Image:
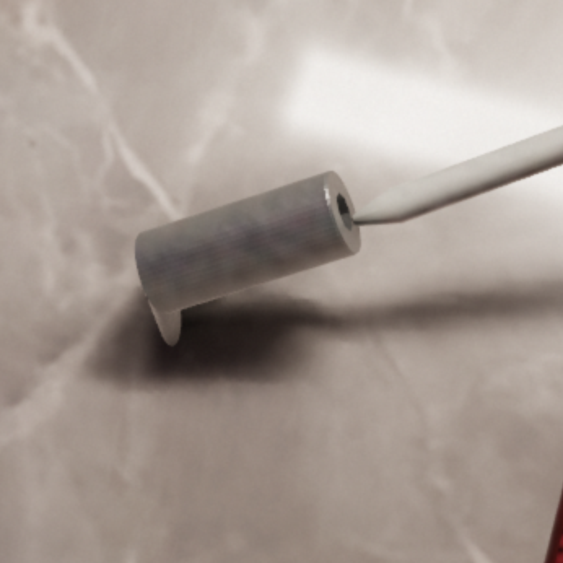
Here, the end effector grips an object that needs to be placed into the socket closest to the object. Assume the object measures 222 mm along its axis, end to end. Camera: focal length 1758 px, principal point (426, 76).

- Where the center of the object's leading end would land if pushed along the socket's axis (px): (352, 221)
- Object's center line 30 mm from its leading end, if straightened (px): (515, 169)

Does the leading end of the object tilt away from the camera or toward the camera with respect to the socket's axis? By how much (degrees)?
Toward, 2.8°

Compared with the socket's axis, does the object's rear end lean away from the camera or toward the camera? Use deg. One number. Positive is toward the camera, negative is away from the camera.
-2.8
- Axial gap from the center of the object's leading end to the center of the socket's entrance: 0.1 mm
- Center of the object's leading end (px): (353, 221)
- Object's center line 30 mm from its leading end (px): (513, 162)
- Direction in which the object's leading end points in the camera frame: [-0.93, 0.35, 0.13]

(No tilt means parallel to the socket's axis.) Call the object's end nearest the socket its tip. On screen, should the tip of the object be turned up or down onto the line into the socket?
up

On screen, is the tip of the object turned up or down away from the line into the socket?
down
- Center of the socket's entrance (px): (344, 212)

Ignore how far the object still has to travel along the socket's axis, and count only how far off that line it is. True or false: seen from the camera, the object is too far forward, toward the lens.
False

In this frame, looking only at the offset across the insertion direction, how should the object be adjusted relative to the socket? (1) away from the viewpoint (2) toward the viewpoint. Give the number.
2
